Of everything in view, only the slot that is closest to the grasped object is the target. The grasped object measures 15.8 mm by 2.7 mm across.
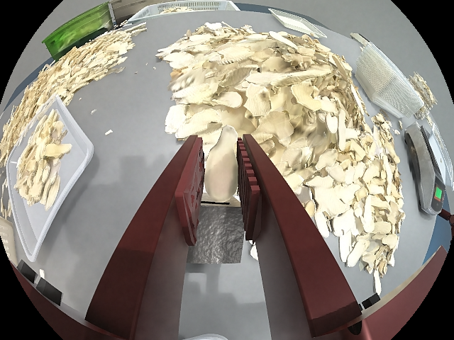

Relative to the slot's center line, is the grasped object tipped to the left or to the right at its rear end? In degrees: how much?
1° right
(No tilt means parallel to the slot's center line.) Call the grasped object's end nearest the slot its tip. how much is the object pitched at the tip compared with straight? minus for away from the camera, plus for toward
-14°
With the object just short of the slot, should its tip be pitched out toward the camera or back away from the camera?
Out toward the camera
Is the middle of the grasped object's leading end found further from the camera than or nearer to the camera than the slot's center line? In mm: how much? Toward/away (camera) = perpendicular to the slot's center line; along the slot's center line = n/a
Can't tell exactly from this view: somewhere between 9.0 mm nearer and 2.0 mm further. A closer look or another angle would help.
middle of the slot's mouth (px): (212, 202)
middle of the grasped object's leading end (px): (219, 201)
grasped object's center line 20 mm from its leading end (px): (224, 159)
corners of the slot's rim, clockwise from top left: (194, 200), (229, 202), (231, 204), (194, 202)
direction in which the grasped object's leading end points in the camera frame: [-0.11, 0.96, 0.25]
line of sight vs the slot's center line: 78°
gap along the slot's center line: 2.2 mm
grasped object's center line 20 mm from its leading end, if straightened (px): (223, 158)
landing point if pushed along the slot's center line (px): (219, 205)
